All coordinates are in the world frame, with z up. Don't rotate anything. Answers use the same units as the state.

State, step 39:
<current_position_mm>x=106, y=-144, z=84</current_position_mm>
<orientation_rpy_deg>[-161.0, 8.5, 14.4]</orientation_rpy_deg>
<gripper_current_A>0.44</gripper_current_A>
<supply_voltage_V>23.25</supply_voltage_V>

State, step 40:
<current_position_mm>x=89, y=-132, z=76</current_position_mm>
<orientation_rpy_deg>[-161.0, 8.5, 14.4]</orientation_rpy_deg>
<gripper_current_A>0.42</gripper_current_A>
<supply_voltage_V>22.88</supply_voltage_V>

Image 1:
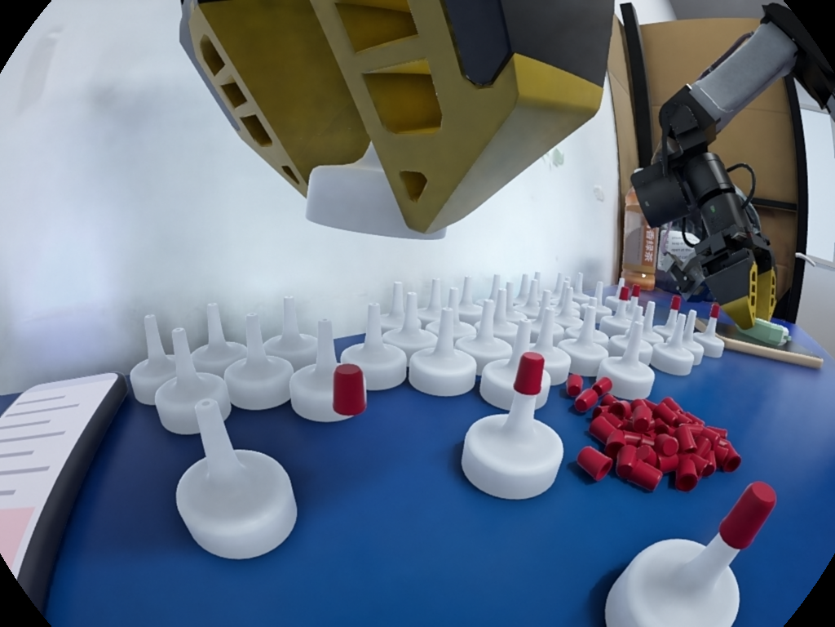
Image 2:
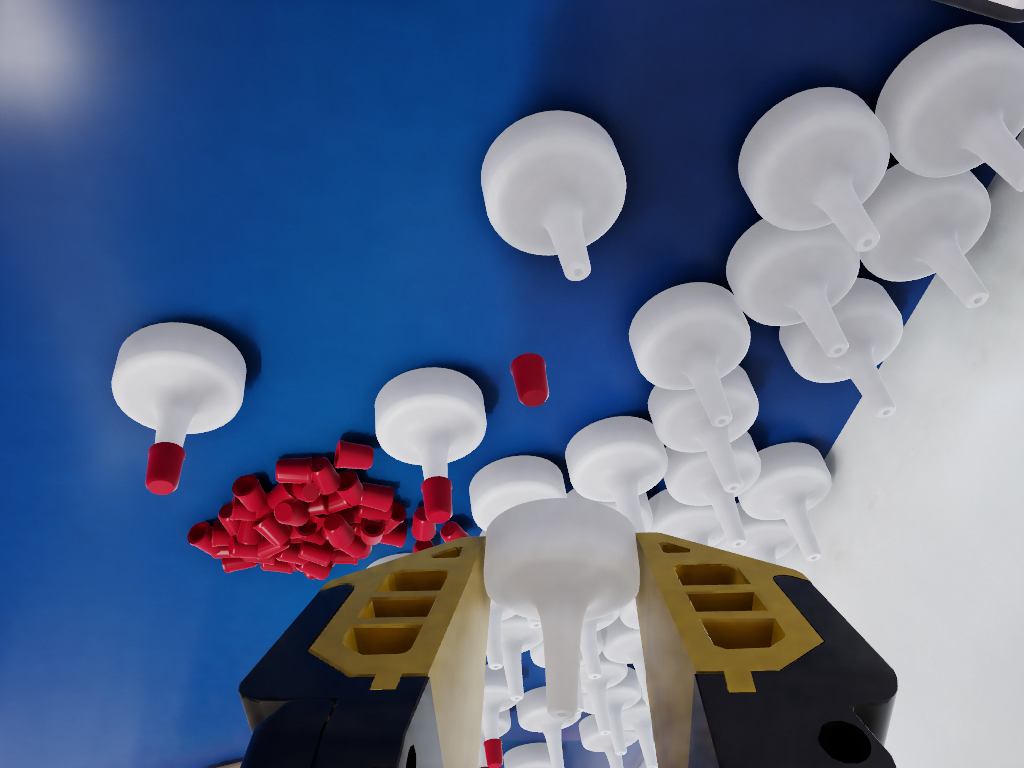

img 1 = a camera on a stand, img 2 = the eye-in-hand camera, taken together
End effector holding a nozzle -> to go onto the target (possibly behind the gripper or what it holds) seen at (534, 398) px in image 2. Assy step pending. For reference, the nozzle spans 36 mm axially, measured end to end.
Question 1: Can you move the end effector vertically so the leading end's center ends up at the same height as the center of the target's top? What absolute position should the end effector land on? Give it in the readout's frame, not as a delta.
x=89, y=-132, z=43
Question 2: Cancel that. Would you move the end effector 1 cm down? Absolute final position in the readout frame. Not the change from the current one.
x=89, y=-132, z=66
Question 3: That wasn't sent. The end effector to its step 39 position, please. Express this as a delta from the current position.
x=17, y=-12, z=8
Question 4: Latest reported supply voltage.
22.88 V
